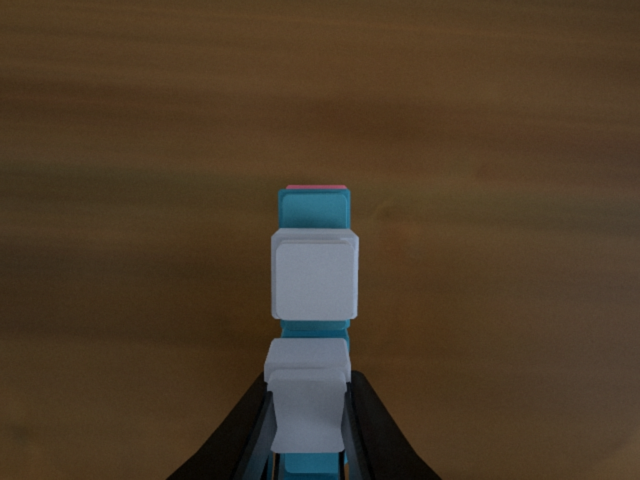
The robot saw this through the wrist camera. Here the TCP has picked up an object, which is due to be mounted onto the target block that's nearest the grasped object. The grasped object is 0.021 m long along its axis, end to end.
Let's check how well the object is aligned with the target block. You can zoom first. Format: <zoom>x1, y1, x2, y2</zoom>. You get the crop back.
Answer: <zoom>150, 120, 510, 480</zoom>
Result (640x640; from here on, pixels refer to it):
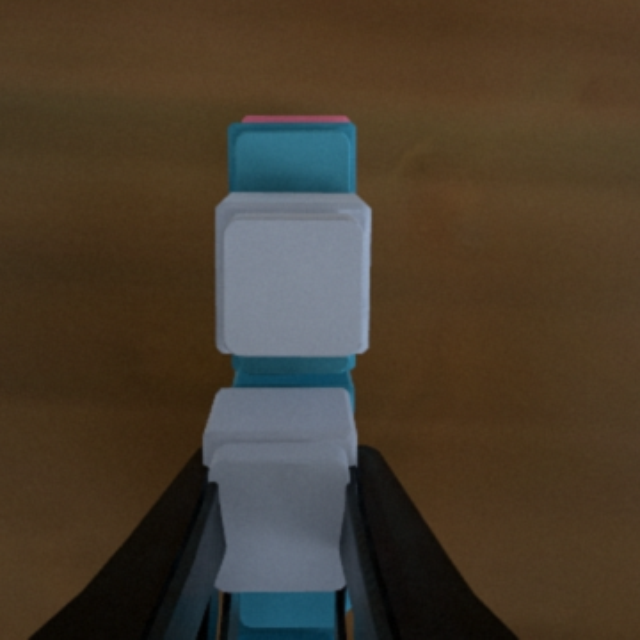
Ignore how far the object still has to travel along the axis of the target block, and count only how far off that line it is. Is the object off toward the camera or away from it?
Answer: toward
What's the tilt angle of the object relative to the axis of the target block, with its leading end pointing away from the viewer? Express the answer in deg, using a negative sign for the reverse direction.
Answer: 0
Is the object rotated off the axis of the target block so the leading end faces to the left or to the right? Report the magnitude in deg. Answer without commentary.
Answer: 1 degree right
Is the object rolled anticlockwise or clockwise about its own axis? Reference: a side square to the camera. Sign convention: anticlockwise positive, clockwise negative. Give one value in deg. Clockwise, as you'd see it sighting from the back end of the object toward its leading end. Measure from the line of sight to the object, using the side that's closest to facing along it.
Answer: 3
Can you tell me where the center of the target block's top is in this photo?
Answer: (292,519)
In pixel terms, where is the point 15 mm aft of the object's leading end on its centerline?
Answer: (280,503)
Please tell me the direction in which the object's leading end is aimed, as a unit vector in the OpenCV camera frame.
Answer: [0.00, -0.12, 0.99]
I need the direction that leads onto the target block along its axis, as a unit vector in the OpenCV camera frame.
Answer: [-0.01, -0.11, 0.99]
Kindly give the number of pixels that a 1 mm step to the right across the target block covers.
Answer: 6.3
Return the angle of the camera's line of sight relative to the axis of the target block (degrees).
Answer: 31
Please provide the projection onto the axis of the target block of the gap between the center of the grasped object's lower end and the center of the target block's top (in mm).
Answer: 1.8
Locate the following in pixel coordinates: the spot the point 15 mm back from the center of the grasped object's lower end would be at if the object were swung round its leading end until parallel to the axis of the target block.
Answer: (281,502)
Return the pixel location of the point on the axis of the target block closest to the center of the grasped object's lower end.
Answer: (292,525)
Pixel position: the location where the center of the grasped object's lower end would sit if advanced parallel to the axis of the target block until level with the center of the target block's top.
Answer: (283,444)
